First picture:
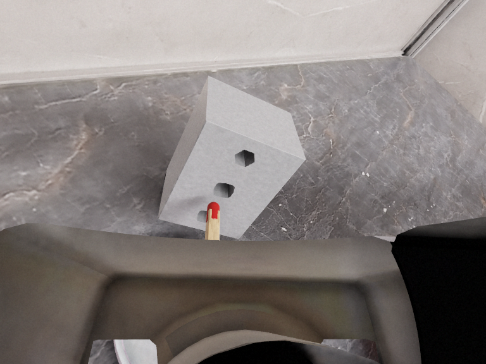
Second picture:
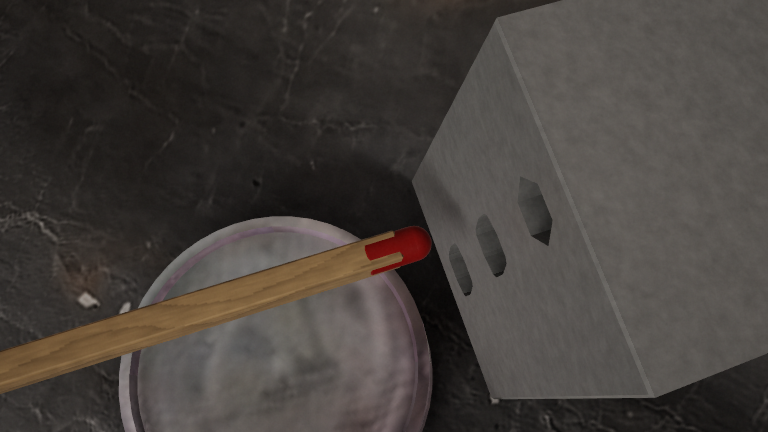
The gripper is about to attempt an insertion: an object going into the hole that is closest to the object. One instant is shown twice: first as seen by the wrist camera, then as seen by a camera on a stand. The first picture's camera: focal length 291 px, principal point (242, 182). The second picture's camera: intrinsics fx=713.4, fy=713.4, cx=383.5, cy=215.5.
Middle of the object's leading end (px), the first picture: (213, 203)
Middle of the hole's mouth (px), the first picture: (223, 190)
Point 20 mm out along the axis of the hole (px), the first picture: (224, 216)
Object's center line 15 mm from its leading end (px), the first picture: (212, 224)
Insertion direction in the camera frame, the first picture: [-0.06, -0.70, 0.71]
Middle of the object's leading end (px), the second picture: (430, 238)
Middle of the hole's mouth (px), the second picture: (490, 245)
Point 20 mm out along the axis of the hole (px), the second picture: (397, 276)
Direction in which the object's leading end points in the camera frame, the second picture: [0.94, -0.29, 0.17]
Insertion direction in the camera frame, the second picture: [0.94, -0.29, 0.19]
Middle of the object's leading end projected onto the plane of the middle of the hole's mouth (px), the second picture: (478, 222)
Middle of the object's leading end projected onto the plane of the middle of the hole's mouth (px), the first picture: (213, 190)
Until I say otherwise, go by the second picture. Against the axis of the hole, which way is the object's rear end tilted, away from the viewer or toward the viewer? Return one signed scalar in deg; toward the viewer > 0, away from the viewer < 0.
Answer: -1
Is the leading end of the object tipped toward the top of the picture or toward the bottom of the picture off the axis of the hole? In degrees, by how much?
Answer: 1° down
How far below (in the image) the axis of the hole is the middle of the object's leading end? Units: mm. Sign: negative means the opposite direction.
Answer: -5.2
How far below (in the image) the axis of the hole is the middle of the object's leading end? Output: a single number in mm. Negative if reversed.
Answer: -5.2
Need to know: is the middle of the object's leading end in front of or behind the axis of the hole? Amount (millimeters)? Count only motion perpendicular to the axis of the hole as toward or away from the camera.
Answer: 2.7 mm behind
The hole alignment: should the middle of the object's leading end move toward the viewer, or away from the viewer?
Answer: Toward
